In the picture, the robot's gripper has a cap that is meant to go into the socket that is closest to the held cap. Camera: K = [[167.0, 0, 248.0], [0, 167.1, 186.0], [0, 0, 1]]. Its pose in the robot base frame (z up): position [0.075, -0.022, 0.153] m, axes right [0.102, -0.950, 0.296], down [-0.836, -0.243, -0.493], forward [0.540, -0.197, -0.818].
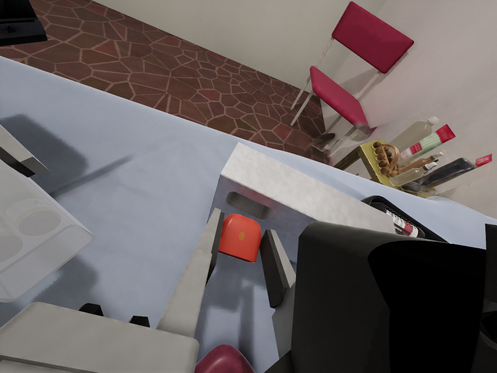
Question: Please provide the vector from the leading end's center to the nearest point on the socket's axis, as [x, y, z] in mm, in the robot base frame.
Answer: [0.2, 0.8, 4.3]
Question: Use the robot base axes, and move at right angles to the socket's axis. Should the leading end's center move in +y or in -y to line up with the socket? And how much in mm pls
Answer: +y, 1 mm
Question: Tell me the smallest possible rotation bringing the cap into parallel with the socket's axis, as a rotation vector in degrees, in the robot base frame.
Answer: [2, 8, -5]
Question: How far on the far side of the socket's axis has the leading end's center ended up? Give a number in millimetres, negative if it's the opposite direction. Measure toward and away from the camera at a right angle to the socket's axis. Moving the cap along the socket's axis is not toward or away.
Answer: 4
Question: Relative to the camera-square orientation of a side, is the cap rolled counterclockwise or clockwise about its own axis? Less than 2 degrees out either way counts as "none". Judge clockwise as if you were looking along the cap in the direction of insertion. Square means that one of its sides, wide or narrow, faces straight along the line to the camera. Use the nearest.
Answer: Clockwise
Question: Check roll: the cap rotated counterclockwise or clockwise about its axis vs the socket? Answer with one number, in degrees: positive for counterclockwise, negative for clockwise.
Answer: -2
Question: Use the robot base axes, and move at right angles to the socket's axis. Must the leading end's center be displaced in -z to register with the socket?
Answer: No
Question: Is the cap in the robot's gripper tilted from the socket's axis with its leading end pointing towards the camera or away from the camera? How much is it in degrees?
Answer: Towards, 9 degrees
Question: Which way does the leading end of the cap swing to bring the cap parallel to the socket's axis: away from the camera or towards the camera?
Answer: Away
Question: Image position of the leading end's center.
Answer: (244, 218)
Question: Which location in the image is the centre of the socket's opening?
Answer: (248, 206)
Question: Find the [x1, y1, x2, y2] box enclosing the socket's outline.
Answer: [224, 189, 276, 221]
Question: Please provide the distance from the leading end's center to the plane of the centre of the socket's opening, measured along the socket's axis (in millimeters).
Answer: 7 mm
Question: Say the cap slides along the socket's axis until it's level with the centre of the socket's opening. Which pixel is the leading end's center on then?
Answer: (247, 209)
